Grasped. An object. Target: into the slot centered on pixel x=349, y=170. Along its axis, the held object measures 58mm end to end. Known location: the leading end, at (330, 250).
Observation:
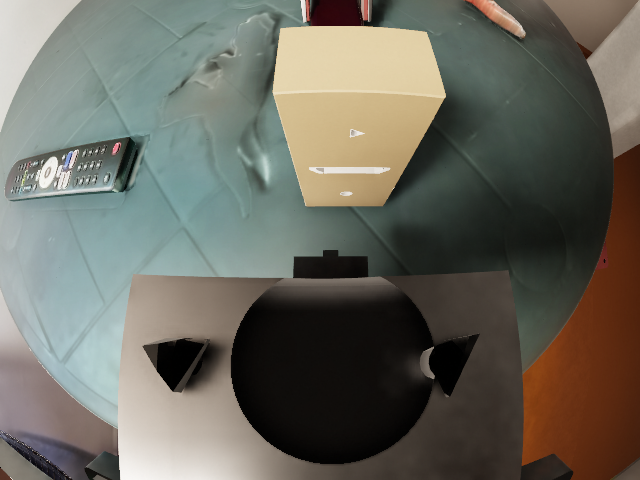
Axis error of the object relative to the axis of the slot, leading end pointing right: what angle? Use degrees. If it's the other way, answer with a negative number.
0

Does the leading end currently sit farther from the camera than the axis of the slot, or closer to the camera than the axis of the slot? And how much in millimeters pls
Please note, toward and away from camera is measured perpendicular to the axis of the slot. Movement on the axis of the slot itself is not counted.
closer, 9.2 mm

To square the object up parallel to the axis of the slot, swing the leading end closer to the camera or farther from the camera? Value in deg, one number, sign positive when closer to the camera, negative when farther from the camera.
10

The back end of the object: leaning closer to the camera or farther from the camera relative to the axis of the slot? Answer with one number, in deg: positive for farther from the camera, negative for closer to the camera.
-10
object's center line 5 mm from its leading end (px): (330, 262)
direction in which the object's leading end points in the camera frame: [0.01, -0.94, 0.34]
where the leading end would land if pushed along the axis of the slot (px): (329, 162)
